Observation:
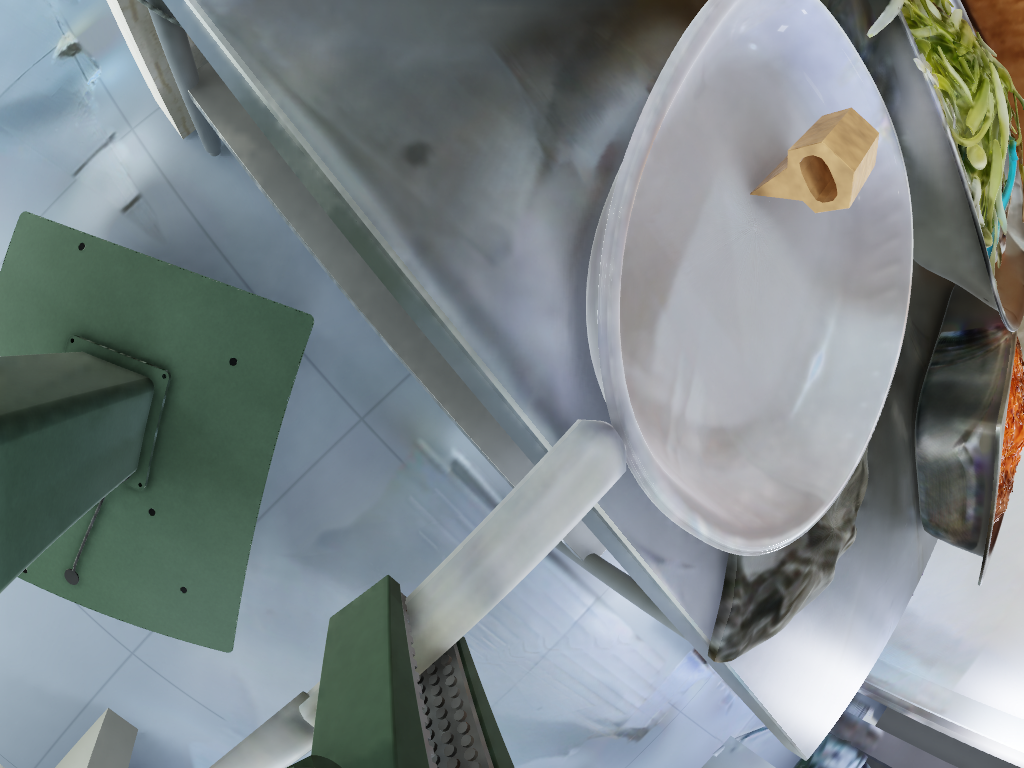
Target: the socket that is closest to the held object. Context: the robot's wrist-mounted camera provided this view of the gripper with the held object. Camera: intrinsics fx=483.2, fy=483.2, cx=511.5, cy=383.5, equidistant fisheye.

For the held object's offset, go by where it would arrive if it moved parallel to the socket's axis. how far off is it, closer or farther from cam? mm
closer, 2.3 mm
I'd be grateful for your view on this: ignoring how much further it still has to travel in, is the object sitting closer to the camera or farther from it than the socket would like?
closer
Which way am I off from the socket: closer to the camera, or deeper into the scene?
Closer to the camera.
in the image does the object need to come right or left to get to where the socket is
left
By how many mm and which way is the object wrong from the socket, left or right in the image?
3.4 mm right
